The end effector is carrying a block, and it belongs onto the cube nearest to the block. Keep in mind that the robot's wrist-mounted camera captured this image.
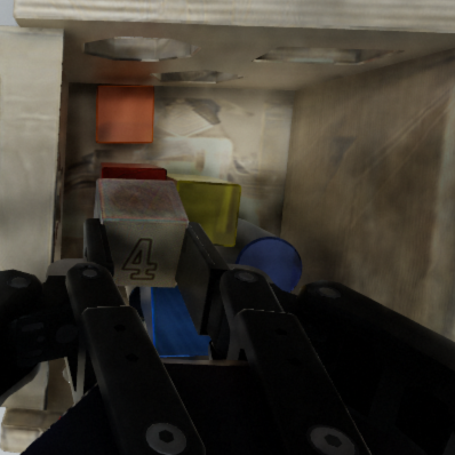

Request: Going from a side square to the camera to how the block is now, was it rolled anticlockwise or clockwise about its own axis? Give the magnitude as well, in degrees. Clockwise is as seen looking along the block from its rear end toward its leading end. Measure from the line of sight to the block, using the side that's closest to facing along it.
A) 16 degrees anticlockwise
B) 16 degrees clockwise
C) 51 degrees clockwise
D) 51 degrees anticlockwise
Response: B
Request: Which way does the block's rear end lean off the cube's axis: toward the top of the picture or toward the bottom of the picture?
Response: Down
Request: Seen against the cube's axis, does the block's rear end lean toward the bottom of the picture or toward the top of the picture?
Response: Down
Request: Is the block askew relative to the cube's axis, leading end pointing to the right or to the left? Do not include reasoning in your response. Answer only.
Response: Left
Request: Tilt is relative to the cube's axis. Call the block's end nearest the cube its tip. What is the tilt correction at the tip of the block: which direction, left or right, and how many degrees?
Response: Right, 3°
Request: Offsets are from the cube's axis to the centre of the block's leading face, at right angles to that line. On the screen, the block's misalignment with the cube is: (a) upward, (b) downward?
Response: (b) downward
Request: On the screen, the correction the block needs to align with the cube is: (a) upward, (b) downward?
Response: (a) upward
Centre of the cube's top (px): (133, 199)
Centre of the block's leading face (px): (131, 210)
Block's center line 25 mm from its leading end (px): (139, 250)
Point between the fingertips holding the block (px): (138, 243)
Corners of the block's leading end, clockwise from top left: (96, 177), (174, 179), (163, 241), (91, 239)
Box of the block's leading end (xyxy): [91, 177, 174, 241]
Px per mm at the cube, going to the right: 2.3
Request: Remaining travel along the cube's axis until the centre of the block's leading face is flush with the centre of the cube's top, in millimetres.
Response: Hard to tell from nearly end-on: roughly 18 to 41 mm. A side view would help.
